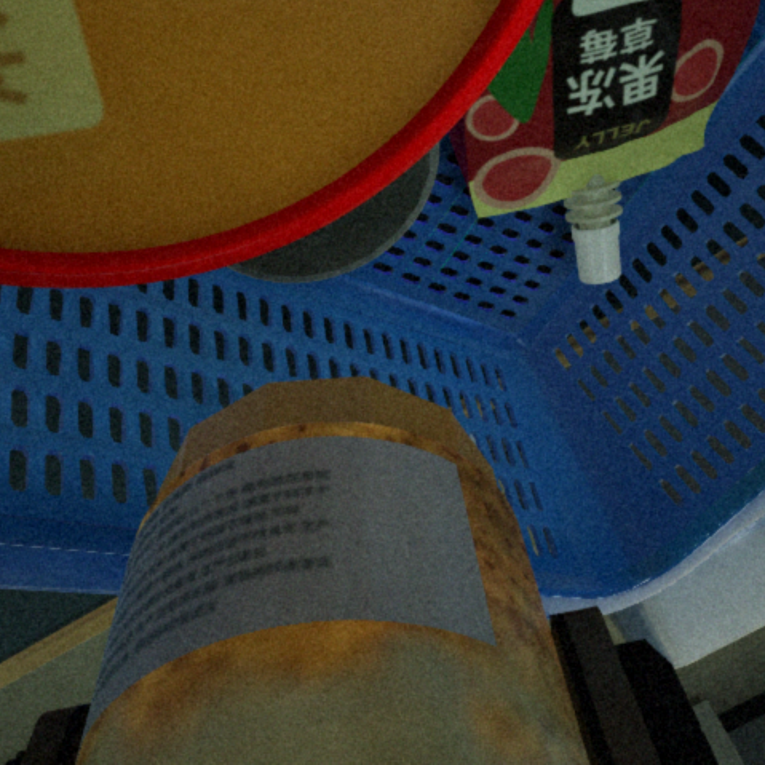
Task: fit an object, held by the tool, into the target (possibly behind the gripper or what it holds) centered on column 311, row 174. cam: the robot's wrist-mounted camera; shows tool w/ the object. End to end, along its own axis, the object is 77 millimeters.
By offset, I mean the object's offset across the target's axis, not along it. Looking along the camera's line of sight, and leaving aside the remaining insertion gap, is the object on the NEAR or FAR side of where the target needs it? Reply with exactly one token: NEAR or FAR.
FAR

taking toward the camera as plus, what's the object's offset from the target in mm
-10.5 mm

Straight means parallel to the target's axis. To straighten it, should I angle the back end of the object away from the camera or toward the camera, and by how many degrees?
Away from the camera, 15.0 degrees

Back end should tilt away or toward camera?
away

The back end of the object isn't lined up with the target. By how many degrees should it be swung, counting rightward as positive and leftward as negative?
+9.5°

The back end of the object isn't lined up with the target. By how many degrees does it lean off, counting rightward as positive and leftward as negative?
-9.5°

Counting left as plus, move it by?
-21.7 mm
